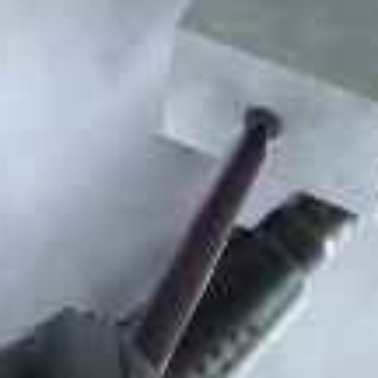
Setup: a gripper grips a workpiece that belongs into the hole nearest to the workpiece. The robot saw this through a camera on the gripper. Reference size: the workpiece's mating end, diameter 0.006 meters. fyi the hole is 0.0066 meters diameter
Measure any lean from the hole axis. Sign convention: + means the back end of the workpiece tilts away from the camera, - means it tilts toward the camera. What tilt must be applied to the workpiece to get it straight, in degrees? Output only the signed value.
-3

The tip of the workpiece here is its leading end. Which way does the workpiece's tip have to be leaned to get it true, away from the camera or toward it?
Away

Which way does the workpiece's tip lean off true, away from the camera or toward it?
Toward
